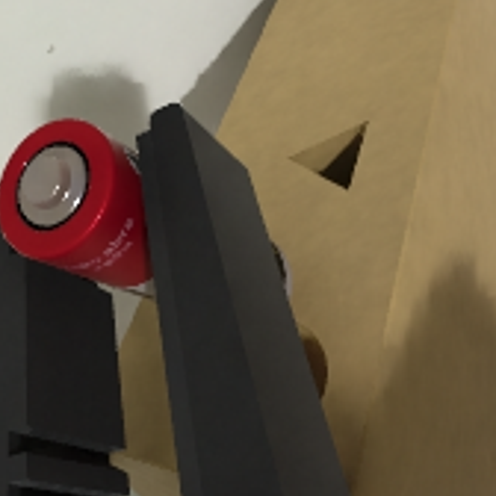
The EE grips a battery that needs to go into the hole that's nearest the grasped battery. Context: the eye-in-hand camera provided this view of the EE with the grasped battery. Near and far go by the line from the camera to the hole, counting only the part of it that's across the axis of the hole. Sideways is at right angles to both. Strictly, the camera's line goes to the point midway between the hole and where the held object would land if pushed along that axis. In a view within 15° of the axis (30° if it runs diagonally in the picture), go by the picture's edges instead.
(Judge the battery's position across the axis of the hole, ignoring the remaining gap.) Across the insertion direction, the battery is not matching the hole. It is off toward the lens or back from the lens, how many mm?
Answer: Back from the lens, 10 mm.
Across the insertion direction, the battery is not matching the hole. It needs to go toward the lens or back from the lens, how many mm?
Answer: Toward the lens, 10 mm.
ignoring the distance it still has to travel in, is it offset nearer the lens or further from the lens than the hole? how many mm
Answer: further from the lens, 10 mm
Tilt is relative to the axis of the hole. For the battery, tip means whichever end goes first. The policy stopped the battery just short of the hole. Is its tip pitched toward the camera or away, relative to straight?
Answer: Its tip is pitched away from the camera.
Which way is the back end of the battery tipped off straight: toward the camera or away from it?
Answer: The back end is tipped toward the camera.
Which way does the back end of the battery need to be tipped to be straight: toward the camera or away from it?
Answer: The back end needs to be tipped away from the camera.
